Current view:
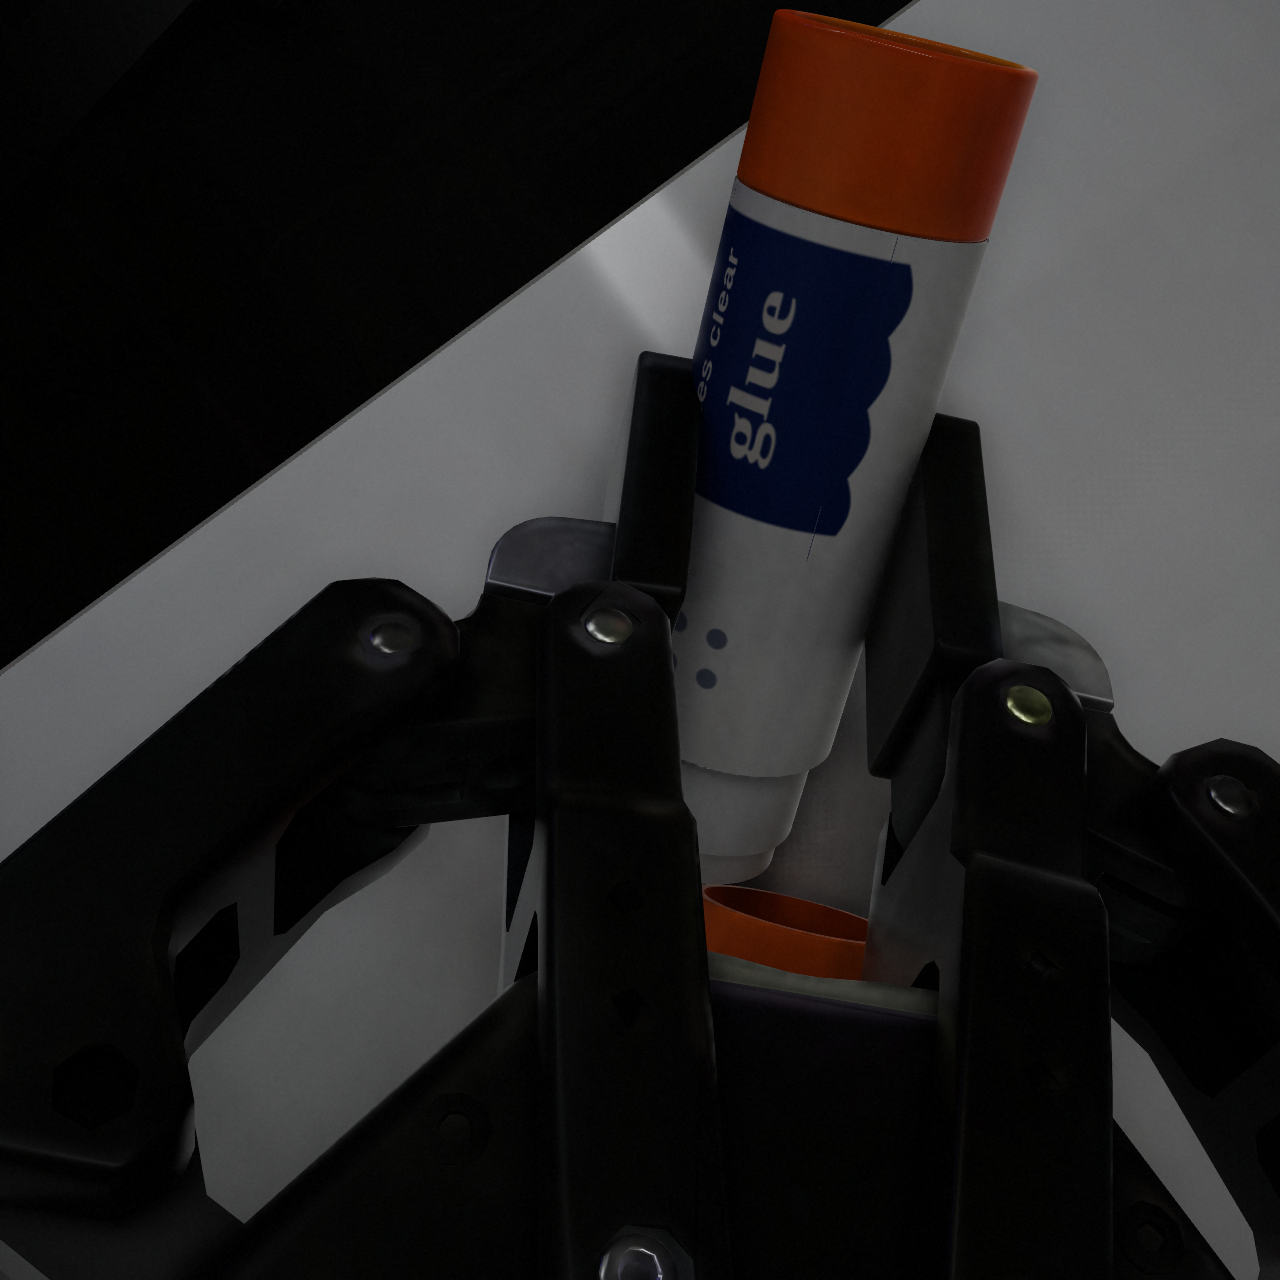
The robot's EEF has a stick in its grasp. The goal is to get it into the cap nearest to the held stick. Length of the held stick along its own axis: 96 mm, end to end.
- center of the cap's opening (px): (797, 913)
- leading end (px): (691, 833)
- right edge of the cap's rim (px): (893, 936)
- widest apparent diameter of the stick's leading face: 167 px
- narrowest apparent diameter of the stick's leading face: 89 px
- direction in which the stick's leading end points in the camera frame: [-0.21, 0.88, 0.43]
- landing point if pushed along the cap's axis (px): (679, 886)
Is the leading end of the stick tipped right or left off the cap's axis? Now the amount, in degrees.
3° left
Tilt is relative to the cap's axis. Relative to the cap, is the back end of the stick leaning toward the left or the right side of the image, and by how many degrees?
Toward the right side, 3 degrees
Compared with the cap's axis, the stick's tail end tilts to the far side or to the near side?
near side
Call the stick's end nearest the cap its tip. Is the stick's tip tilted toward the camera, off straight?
No.
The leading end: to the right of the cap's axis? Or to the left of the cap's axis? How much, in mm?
15 mm left
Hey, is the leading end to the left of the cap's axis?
yes
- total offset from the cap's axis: 15 mm
